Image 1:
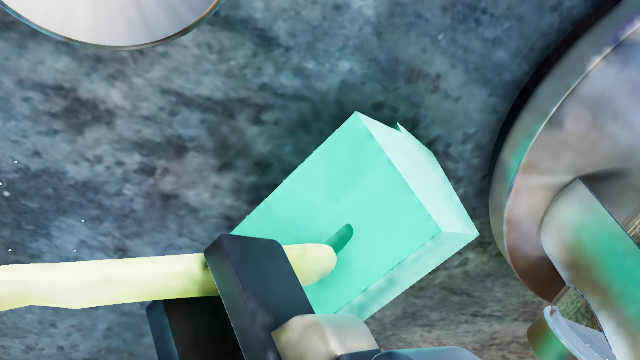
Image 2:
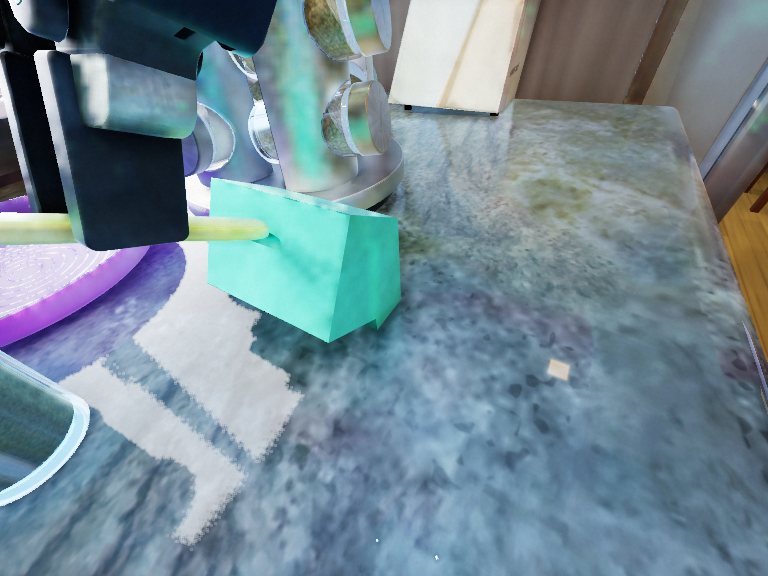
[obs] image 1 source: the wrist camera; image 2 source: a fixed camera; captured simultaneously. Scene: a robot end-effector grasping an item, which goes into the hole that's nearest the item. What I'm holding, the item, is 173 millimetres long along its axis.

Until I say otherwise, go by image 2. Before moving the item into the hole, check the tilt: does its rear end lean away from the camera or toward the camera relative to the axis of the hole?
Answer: Toward
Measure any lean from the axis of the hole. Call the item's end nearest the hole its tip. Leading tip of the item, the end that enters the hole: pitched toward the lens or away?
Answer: Away
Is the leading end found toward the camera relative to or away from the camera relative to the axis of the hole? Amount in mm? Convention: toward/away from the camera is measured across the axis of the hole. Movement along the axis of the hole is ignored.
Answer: 4.0 mm toward
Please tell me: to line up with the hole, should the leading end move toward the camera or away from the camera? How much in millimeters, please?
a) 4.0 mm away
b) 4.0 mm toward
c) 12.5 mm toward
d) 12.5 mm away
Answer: a
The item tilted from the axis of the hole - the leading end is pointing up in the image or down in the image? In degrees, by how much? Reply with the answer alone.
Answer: 1° up
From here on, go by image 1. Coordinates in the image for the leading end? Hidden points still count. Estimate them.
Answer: [326, 267]
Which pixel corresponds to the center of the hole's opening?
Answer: [329, 249]
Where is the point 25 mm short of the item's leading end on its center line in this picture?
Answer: [275, 272]
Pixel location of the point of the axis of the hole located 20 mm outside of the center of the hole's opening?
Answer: [293, 249]
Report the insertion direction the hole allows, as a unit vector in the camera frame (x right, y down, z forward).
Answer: [0.56, 0.12, 0.82]
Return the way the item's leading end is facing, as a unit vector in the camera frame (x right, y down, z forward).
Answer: [0.60, 0.08, 0.79]
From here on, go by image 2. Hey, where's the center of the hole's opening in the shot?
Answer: [261, 236]
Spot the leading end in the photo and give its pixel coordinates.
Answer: [261, 226]
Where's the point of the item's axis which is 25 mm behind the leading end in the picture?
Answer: [202, 227]
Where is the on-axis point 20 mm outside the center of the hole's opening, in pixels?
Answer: [216, 238]
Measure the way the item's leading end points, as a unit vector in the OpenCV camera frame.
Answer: [0.42, -0.19, 0.89]
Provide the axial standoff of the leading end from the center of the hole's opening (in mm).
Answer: 2.9
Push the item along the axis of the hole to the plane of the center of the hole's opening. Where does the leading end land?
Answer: [266, 226]
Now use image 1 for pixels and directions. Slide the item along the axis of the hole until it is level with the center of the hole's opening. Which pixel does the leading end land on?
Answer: [331, 267]
